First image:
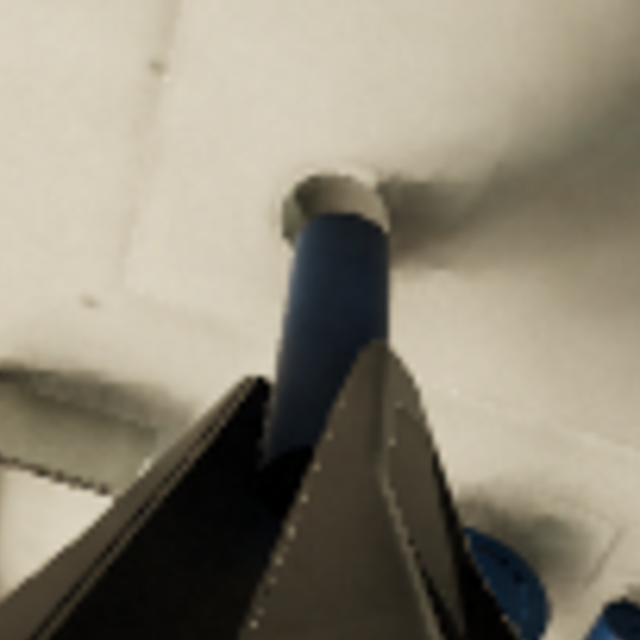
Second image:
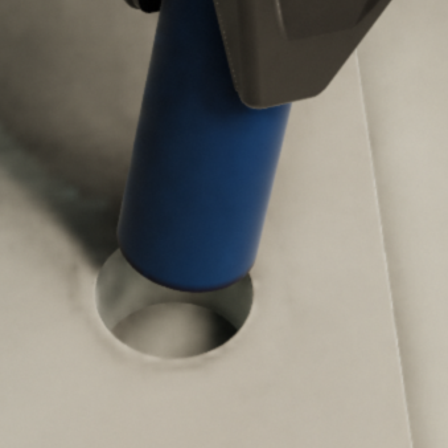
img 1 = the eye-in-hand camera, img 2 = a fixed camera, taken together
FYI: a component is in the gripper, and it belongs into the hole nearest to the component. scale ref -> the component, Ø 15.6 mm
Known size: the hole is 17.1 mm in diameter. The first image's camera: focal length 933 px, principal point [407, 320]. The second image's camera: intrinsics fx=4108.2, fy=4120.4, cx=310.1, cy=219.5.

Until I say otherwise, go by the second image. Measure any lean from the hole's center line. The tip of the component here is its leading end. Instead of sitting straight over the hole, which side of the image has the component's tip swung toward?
Left
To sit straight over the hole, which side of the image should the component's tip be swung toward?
Right
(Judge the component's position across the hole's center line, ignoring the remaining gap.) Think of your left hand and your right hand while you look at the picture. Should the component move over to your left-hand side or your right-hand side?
It should move over to the left-hand side.
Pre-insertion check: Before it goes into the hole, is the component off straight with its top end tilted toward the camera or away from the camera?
Its top end is tilted 8° away from the camera.
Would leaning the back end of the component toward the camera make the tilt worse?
No
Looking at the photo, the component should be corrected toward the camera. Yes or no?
Yes
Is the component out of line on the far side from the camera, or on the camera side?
On the far side from the camera, 2.8 mm.
